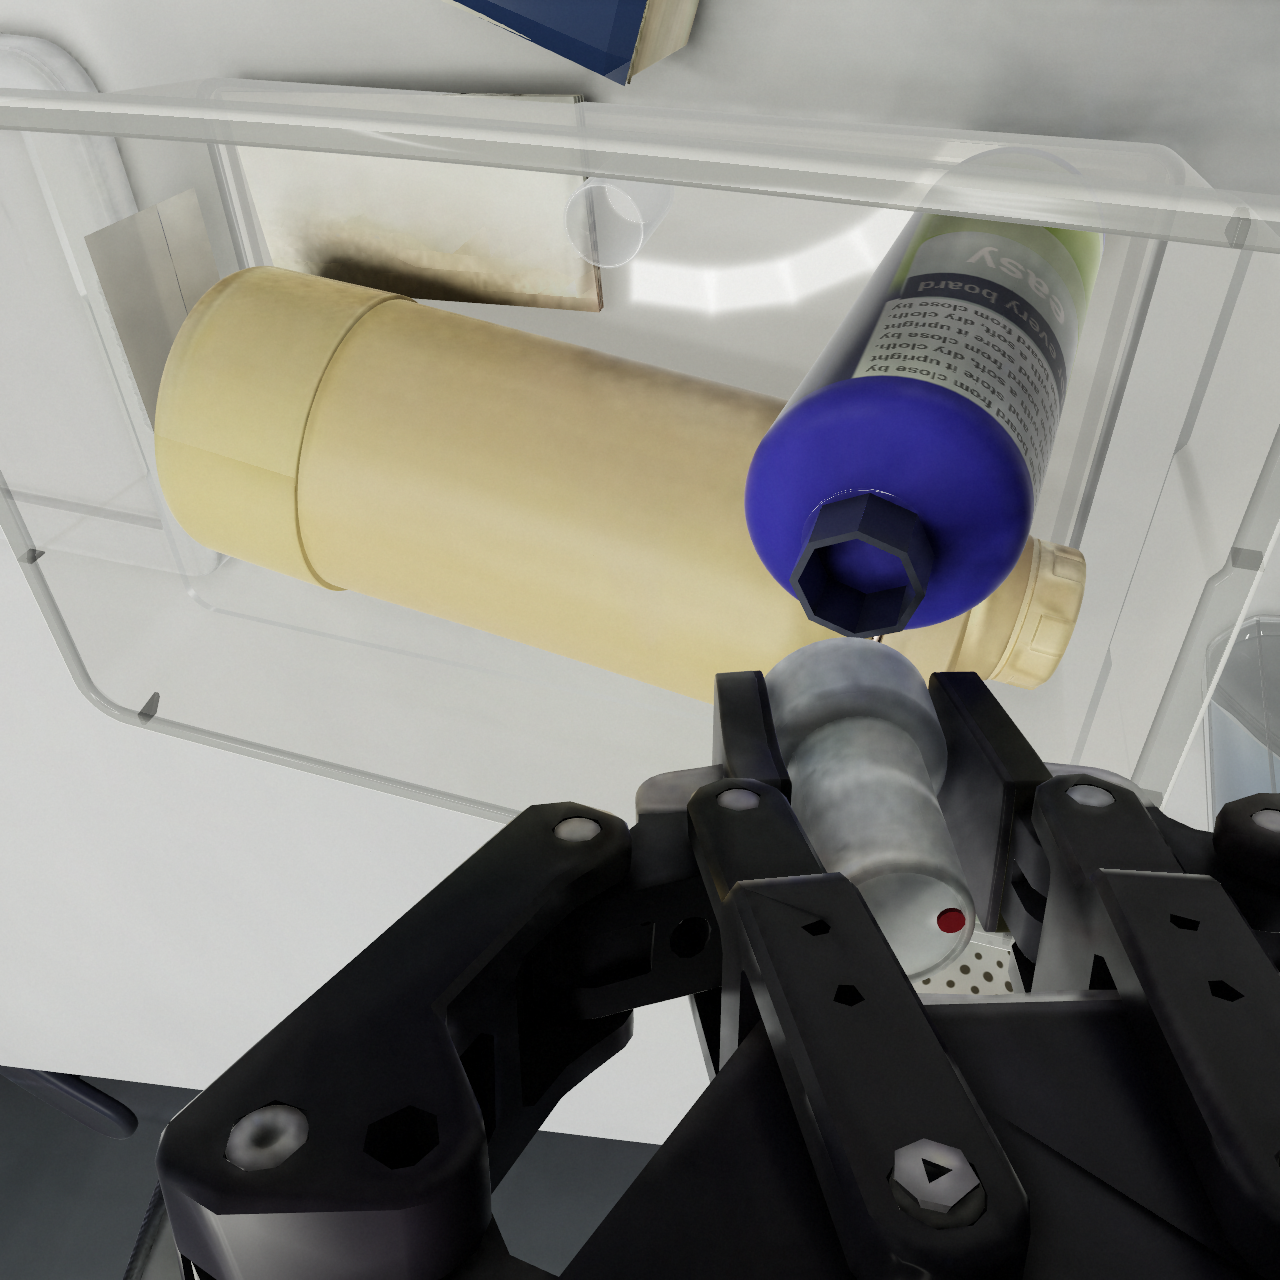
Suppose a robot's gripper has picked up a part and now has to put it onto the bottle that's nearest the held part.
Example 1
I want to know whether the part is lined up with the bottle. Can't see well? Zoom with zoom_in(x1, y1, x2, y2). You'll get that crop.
zoom_in(610, 370, 1210, 970)
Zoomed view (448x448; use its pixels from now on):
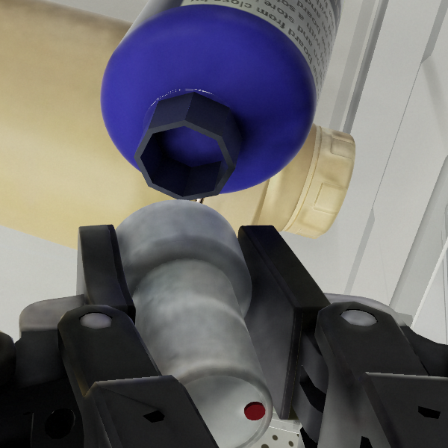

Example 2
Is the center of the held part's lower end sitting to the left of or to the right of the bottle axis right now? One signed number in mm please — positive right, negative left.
+3.2

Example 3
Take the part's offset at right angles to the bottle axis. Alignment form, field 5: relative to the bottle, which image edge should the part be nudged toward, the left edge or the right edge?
Left edge

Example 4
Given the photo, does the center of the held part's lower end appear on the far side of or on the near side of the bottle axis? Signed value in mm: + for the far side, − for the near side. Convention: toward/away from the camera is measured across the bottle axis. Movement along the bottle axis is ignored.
+4.7

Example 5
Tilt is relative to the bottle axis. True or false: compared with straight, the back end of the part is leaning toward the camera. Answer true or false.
true

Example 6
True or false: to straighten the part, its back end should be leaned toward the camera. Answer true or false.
false

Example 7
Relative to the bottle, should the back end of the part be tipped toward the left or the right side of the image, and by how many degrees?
Toward the left side, 17.3 degrees

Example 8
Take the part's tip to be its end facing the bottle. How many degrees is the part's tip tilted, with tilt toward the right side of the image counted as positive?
-17.3°

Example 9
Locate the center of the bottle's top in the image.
[183, 162]

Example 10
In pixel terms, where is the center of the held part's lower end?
[170, 259]

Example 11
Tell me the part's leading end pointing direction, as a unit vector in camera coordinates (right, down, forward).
[-0.02, -0.45, 0.89]

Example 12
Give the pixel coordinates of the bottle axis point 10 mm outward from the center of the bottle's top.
[175, 189]

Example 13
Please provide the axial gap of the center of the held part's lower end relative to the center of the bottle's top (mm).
26.4

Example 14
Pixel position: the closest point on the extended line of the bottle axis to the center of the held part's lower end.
[160, 238]

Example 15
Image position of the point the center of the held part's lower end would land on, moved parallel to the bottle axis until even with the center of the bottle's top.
[192, 182]
